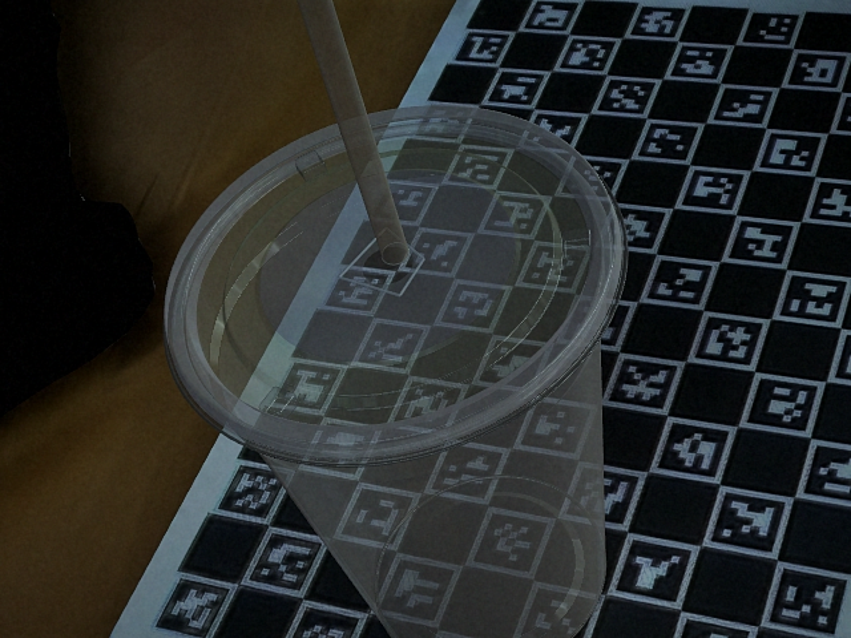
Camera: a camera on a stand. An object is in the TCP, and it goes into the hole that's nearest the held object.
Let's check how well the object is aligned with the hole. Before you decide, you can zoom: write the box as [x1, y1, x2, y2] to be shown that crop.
[280, 130, 490, 340]
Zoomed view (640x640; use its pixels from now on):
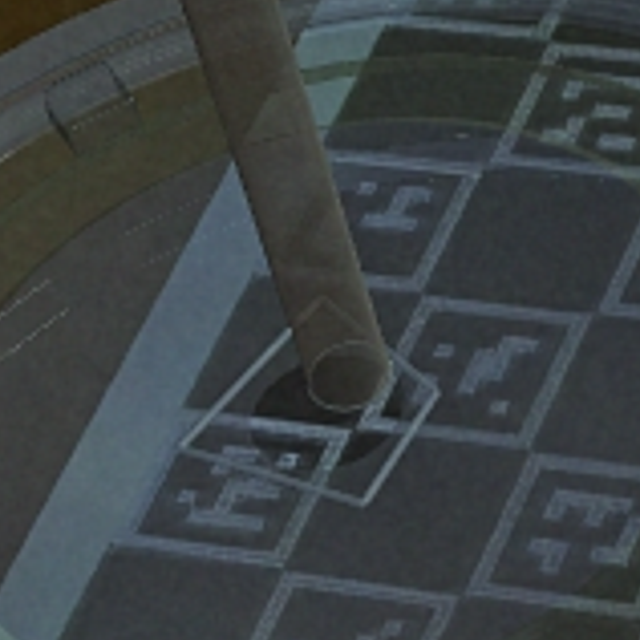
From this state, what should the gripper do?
Tilt the object's upper end 7° to the far side, pivoting on its bottom. Move the object 3.3 mm left and 3.4 mm to the far side. Then guide it straight in.
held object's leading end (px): (349, 377)
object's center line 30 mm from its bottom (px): (261, 99)
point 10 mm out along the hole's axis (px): (275, 300)
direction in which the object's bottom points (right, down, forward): [0.17, 0.56, 0.81]
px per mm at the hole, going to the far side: 10.0
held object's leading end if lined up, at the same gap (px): (293, 358)
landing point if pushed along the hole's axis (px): (362, 418)
